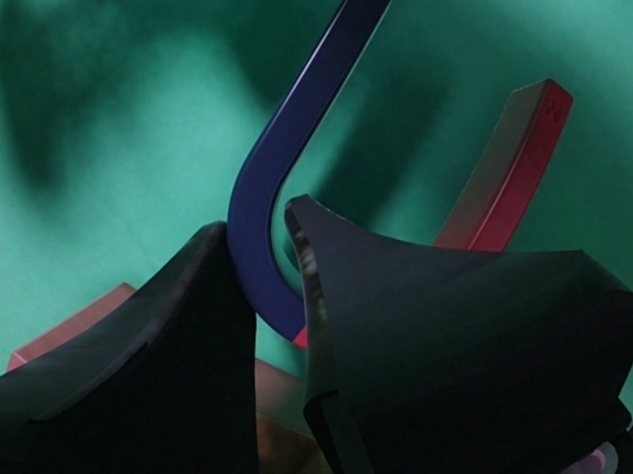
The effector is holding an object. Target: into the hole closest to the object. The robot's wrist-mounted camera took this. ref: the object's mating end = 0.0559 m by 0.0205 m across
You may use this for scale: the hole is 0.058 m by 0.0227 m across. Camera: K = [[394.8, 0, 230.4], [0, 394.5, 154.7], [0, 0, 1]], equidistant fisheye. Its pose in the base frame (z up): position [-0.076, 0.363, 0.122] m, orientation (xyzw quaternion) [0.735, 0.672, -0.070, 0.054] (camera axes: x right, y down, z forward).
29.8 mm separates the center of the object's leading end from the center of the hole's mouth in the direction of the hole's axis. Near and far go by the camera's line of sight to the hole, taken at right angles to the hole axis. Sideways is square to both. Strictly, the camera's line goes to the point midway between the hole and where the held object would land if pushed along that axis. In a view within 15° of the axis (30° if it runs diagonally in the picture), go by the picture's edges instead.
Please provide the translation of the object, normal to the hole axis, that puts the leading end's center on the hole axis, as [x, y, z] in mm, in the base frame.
[-1.0, -1.6, 8.5]

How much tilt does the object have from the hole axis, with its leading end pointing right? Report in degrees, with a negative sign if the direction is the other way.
-4.2

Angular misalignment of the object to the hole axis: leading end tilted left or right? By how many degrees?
4.2 degrees left

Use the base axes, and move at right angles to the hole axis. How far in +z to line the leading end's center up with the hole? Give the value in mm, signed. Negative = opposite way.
8.5

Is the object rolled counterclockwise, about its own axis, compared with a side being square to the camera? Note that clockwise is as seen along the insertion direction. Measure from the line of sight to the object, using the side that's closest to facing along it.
Yes

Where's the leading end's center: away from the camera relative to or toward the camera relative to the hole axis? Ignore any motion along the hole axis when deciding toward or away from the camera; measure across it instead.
Away

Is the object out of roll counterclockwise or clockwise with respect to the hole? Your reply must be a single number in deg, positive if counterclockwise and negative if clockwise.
-1.0

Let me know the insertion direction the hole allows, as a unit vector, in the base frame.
[0.84, -0.54, 0.00]
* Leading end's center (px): (291,325)
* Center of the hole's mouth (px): (220,425)
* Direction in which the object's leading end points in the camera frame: [-0.52, 0.85, 0.07]
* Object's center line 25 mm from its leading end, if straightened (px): (345,234)
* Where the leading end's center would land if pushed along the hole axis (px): (233,410)
